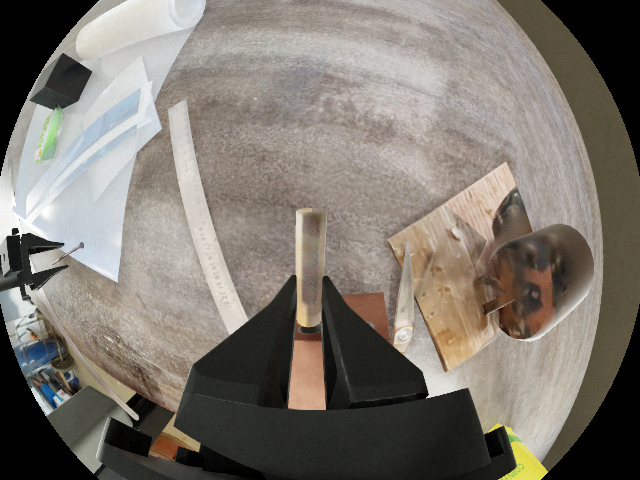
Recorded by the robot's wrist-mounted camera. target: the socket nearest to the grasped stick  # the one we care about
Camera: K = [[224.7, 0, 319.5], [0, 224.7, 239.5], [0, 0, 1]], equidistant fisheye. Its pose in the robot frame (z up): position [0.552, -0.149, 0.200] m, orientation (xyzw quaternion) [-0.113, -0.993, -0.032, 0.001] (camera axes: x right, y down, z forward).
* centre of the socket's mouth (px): (311, 328)
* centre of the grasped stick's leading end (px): (308, 319)
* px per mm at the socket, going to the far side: 0.7
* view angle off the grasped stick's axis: 49 degrees
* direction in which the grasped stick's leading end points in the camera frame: [-0.04, 0.93, 0.36]
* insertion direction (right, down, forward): [0.12, 0.99, 0.06]
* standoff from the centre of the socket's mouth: 9.8 mm
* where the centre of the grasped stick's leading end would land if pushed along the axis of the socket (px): (310, 334)
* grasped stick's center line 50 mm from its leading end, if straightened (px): (297, 231)
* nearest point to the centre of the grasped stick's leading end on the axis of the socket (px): (309, 314)

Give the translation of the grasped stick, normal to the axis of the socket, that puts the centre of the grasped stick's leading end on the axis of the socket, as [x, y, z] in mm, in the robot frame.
[-0.1, 0.0, -8.0]

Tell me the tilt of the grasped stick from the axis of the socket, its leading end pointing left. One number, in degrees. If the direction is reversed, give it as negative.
+7

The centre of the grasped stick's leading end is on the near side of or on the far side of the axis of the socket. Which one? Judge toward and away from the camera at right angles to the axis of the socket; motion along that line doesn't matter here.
near side

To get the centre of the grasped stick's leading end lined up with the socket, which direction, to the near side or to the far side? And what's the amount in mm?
far side, 8.0 mm

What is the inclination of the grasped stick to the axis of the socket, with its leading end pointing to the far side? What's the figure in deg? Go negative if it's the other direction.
+18

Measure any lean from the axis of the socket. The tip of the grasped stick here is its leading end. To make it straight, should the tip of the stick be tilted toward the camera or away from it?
The tip should be tilted 18° toward the camera.

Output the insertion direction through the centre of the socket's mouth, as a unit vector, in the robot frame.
[0.11, 0.99, 0.00]

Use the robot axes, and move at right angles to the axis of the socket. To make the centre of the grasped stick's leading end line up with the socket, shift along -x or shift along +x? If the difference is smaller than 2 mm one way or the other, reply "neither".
neither
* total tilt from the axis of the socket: 20 degrees
